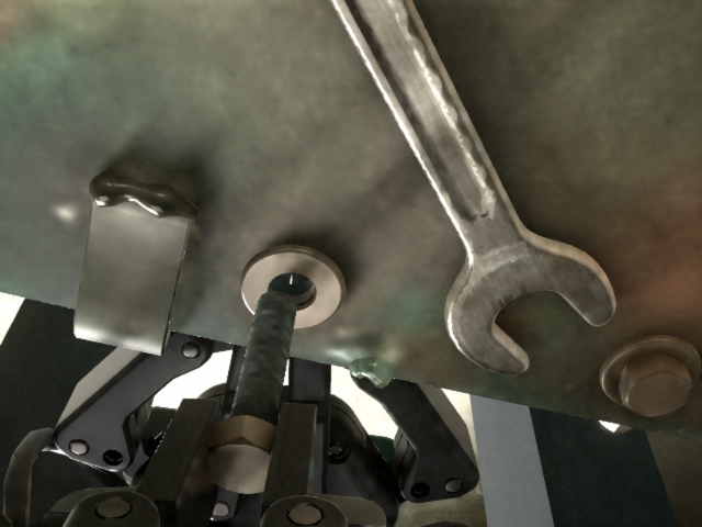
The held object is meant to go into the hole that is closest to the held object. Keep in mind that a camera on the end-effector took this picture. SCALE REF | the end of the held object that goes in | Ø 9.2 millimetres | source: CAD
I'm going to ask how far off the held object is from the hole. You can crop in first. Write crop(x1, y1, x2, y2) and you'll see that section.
crop(200, 230, 370, 400)
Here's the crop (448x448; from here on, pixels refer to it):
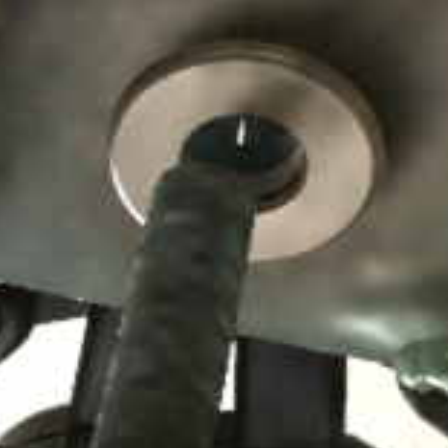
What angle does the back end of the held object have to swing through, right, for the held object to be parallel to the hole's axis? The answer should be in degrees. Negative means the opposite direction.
3
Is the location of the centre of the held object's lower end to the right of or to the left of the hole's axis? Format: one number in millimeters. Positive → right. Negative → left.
-2.9
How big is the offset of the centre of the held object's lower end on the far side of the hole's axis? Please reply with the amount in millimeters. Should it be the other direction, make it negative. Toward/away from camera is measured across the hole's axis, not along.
2.7
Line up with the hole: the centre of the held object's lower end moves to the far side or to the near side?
near side
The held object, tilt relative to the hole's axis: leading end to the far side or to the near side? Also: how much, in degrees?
1 deg to the near side
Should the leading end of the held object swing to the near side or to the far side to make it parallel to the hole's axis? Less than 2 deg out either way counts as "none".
none
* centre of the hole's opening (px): (243, 164)
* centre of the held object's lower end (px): (205, 196)
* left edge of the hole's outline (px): (178, 156)
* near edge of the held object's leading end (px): (210, 155)
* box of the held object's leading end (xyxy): [153, 155, 257, 235]
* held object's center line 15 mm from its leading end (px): (180, 316)
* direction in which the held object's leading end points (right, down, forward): [0.07, -0.61, 0.79]
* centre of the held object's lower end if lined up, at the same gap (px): (242, 175)
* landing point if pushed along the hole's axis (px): (207, 185)
